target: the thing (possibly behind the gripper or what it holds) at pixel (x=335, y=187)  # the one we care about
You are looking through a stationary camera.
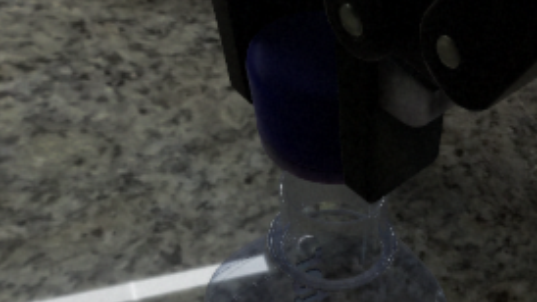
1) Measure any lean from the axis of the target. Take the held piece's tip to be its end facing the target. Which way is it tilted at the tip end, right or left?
right
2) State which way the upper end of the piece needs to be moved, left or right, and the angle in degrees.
Right, 3 degrees
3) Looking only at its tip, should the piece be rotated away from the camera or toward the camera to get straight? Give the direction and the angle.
Toward the camera, 5°
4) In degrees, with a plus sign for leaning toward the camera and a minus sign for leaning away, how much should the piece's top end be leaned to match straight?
-5°
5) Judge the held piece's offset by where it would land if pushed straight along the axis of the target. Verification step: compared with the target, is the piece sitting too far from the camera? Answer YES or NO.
YES
